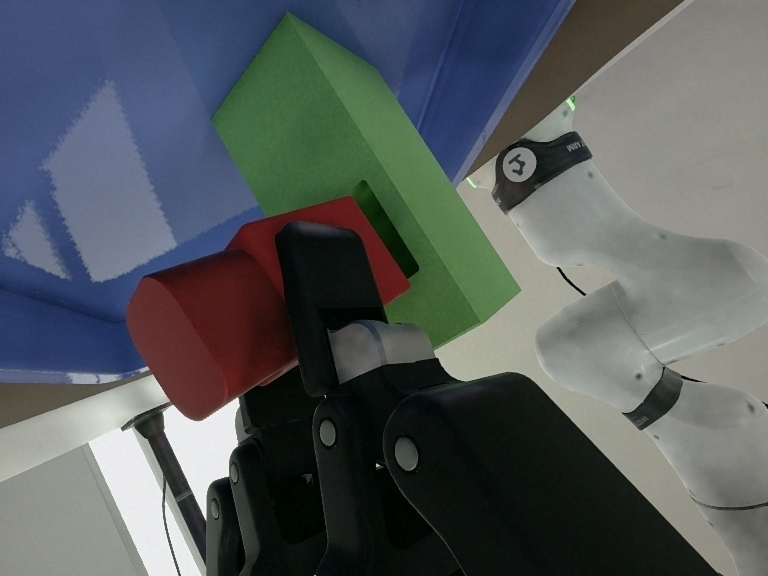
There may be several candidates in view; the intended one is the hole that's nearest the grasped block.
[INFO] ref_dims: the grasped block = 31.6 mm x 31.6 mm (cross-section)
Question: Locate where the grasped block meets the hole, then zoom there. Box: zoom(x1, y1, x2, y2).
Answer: zoom(130, 90, 560, 520)
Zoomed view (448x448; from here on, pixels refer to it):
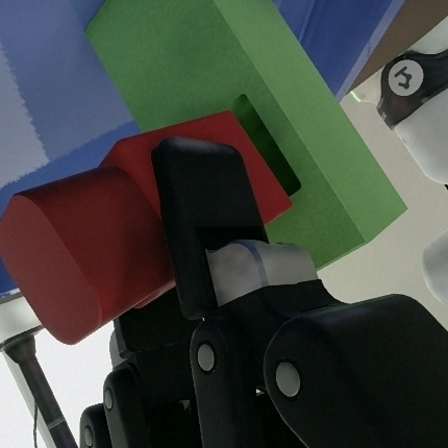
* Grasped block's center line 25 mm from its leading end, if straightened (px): [171, 195]
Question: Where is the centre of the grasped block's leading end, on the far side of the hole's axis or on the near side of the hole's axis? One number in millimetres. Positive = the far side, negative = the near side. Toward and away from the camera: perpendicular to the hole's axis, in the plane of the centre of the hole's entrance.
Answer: -1.0
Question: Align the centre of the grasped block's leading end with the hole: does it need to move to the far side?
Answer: Yes
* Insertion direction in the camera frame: [0.48, -0.15, 0.86]
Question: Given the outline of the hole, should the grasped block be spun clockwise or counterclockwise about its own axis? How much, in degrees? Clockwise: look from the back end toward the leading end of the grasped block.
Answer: 1.4 degrees counterclockwise
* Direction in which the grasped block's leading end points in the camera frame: [0.55, -0.34, 0.76]
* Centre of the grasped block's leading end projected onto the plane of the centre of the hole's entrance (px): [238, 181]
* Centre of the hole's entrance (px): [234, 169]
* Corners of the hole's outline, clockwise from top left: [174, 155], [243, 91], [303, 186], [224, 241]
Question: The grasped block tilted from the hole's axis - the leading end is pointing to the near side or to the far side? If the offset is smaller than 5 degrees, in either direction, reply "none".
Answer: Near side
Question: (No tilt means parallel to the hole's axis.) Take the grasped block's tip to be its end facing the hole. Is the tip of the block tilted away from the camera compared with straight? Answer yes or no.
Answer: no
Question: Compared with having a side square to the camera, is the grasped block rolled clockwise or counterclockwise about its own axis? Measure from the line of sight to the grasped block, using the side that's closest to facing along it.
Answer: Counterclockwise
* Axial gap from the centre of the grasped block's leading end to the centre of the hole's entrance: 5.5 mm
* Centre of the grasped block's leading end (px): [228, 183]
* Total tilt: 13.0 degrees
